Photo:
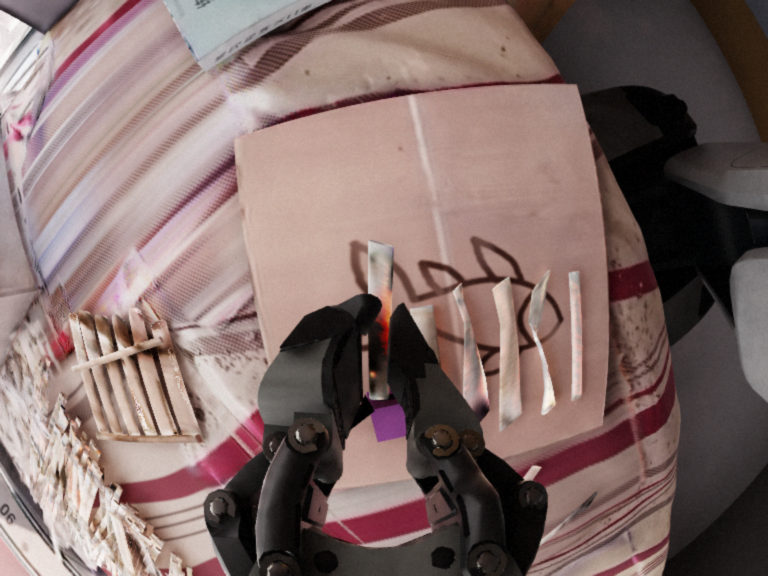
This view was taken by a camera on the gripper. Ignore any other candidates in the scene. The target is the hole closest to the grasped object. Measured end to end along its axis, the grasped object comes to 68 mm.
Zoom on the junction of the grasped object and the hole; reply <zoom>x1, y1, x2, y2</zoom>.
<zoom>330, 330, 440, 440</zoom>
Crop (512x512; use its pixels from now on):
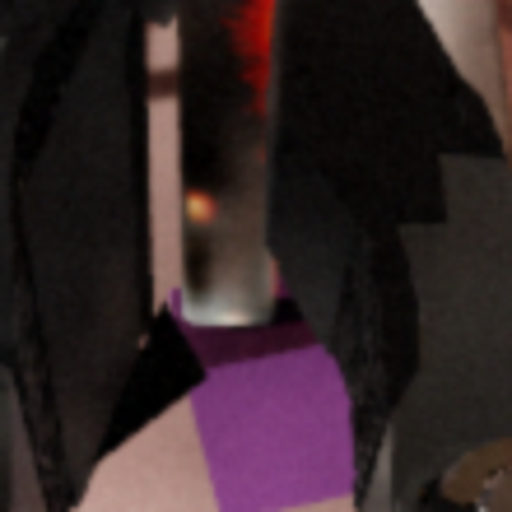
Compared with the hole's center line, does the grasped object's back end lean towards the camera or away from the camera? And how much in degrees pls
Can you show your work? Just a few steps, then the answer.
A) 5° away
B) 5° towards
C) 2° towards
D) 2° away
If it were straight, the grasped object would be seen about 44° from end-on
It's seen about 49° from end-on
Its back end leans 49 - 44 = 5° away from the camera, so its leading end points towards the camera
Answer: A
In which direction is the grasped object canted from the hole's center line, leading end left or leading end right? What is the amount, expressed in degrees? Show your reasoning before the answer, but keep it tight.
Leading end at (229, 319)
30 mm back along its center line: (235, 40)
If it were straight, that would be at (175, 63)
The difference has a component of 63.9 px right
At about 12.38 px/mm, that's 63.9 / 12.38 = 5.2 mm
Its back end leans asin(5.2 / 30) = 10° that way, so its leading end points left
Answer: 10° left
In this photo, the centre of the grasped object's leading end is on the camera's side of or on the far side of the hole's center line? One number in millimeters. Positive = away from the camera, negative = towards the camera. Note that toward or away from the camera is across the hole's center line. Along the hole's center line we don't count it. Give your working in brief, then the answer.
Leading end at (229, 319), hole at (273, 312)
Gap along the axis ≈ 1.8 mm
Pushed straight in, it lands at (232, 332)
Its miss has a component of 11.6 px towards the camera
Scale that way ≈ 7.67 px/mm
Offset = 11.6 / 7.67 = 1.5 mm
Answer: -1.5
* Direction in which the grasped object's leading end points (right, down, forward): [-0.02, 0.92, 0.38]
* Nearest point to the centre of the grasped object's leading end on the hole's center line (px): (271, 299)
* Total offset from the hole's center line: 4.4 mm
